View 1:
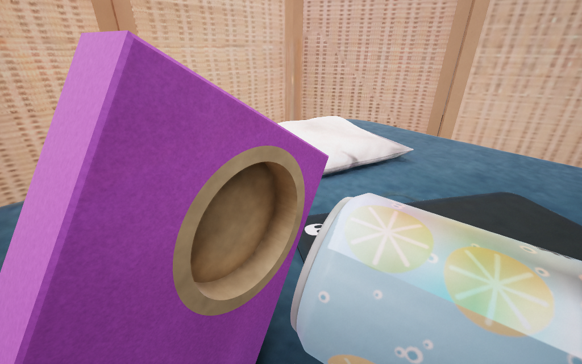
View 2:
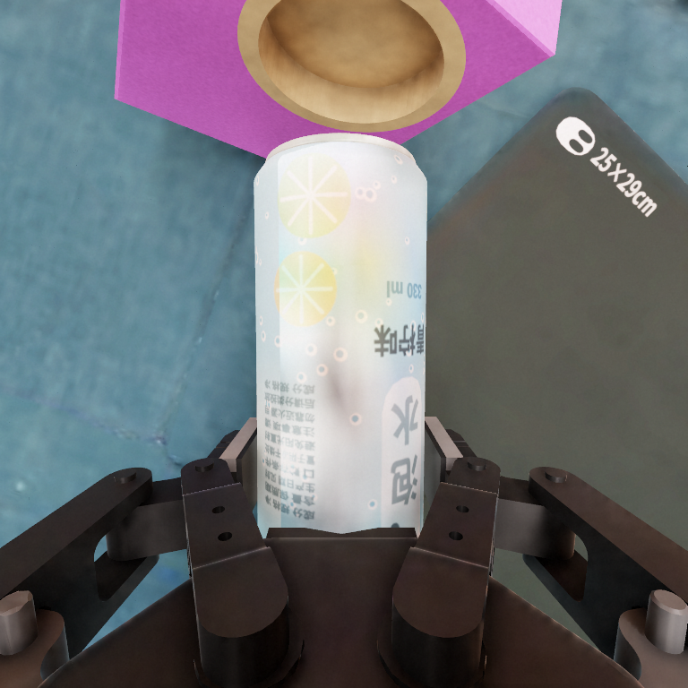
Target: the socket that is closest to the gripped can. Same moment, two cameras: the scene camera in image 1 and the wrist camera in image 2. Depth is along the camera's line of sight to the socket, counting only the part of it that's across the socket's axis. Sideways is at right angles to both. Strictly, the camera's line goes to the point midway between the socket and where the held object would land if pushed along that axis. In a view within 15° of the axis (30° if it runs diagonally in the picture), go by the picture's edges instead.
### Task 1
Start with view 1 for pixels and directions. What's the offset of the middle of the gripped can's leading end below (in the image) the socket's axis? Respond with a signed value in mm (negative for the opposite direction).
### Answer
-2.9

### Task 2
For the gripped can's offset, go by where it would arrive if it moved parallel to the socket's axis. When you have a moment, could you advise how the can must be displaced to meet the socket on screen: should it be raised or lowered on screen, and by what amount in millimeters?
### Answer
Lowered, 2.9 mm

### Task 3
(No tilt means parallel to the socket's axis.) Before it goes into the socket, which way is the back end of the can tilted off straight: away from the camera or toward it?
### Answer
The back end is tilted 8.4° away from the camera.
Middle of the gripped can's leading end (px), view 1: x=324, y=260
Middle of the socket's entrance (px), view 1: x=254, y=231
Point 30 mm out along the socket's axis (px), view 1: x=311, y=262
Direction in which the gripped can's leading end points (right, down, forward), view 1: [-0.85, -0.31, 0.42]
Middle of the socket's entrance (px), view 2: x=350, y=69
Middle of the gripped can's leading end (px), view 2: x=340, y=166
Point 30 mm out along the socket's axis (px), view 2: x=338, y=156
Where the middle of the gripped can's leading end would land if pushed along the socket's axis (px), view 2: x=354, y=63
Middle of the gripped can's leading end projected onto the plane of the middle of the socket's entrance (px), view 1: x=256, y=224
